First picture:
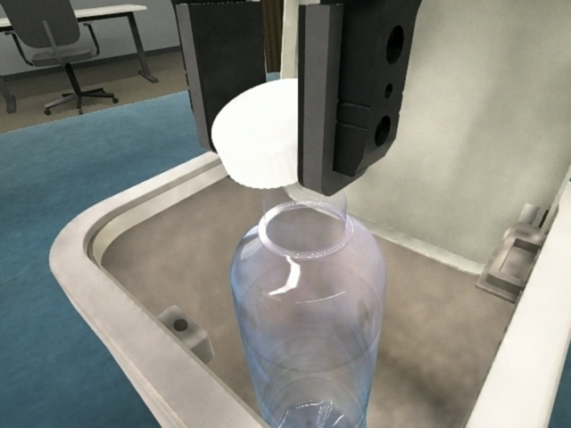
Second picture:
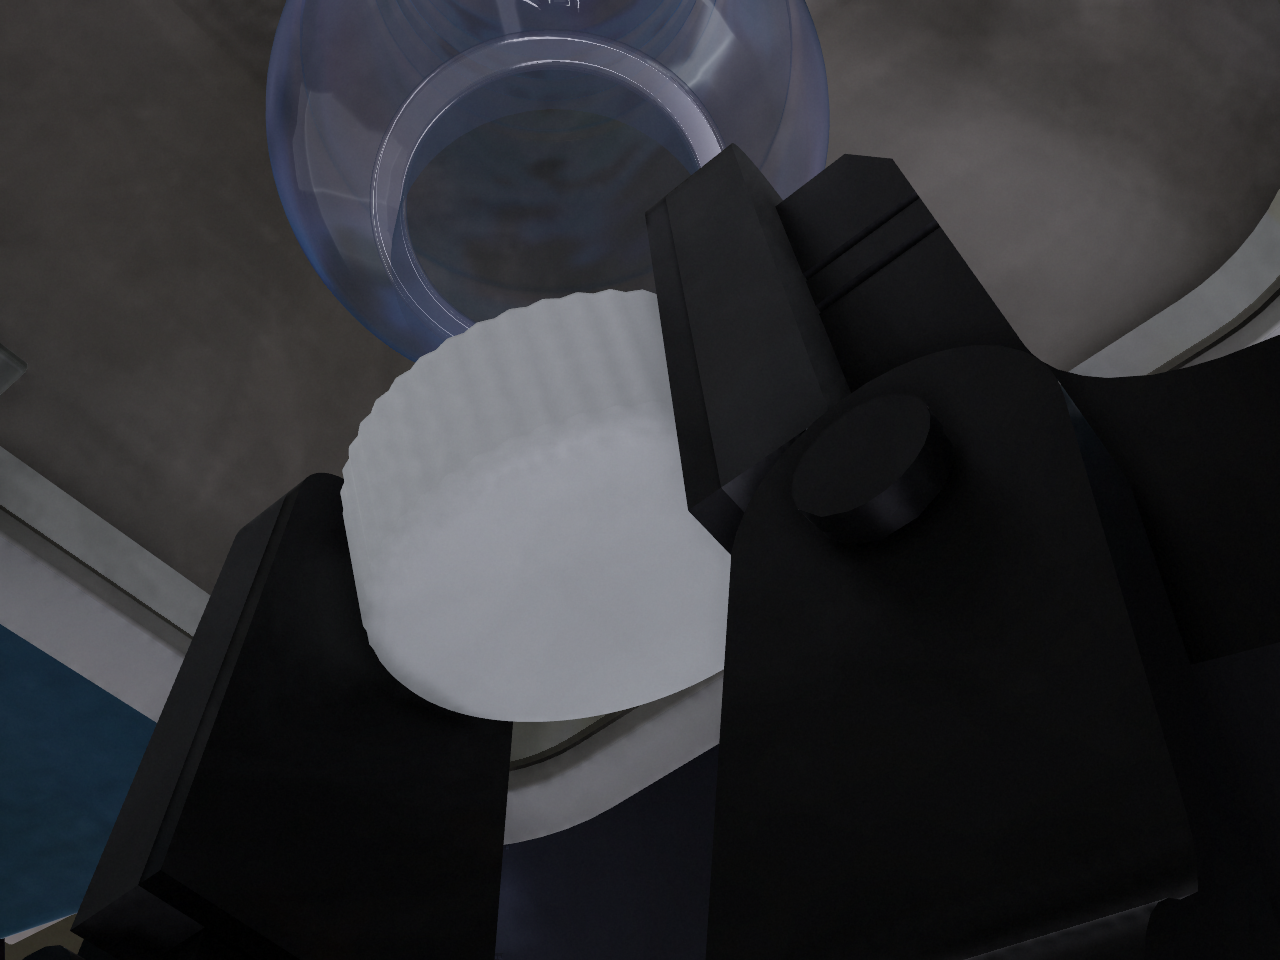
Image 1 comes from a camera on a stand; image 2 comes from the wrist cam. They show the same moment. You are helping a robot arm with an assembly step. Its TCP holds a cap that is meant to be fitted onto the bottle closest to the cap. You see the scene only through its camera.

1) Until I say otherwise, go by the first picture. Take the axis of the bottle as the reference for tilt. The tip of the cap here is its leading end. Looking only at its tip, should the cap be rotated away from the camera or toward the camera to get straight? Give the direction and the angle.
Toward the camera, 13°
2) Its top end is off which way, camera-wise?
Toward the camera.
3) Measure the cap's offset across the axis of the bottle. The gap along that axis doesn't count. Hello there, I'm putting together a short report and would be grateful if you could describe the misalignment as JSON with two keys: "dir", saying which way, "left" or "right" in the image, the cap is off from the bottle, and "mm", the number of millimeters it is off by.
{"dir": "left", "mm": 5.8}
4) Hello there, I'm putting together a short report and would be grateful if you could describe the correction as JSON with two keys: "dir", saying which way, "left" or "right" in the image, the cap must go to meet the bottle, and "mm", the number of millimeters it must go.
{"dir": "right", "mm": 5.8}
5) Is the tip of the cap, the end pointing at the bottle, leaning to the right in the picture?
Yes
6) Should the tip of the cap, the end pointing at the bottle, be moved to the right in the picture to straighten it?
No
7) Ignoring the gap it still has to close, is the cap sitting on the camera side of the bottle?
Yes
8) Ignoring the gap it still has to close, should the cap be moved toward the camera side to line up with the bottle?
No
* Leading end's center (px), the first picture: [280, 146]
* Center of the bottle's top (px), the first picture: [305, 224]
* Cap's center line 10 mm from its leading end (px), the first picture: [269, 115]
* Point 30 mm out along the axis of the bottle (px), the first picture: [301, 136]
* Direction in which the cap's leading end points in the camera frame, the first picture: [0.26, 0.63, 0.73]
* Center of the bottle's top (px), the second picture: [555, 219]
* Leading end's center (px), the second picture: [575, 467]
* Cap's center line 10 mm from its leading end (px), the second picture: [612, 582]
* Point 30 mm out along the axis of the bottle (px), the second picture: [565, 409]
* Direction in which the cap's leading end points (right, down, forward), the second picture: [-0.27, -0.73, 0.63]
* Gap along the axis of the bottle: 28.1 mm
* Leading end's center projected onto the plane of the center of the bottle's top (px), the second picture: [564, 283]
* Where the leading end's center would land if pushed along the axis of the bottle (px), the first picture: [287, 228]
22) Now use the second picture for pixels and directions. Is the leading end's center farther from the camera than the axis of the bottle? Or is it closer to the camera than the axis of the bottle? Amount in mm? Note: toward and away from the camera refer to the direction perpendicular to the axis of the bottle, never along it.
6.0 mm farther
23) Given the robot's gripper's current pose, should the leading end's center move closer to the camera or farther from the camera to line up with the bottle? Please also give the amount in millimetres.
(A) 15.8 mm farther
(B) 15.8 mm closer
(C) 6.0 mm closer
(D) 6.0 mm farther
C
